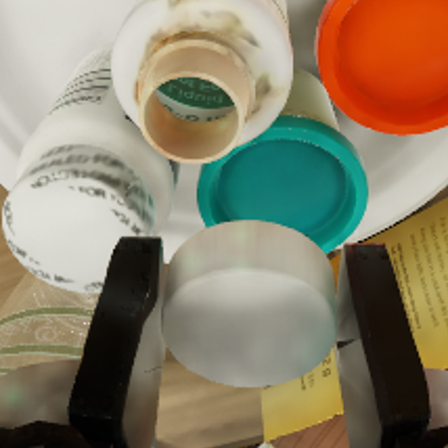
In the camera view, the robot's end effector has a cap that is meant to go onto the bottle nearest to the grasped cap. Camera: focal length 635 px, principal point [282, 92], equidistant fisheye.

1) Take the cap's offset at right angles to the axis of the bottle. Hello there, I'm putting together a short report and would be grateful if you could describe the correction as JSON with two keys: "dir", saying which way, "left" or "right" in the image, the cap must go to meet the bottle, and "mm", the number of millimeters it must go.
{"dir": "left", "mm": 14.1}

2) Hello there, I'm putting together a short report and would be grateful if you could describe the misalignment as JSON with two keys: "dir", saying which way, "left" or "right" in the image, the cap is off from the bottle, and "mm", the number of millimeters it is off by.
{"dir": "right", "mm": 14.1}

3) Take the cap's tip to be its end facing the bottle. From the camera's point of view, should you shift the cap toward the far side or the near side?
The near side

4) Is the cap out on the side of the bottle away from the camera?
Yes
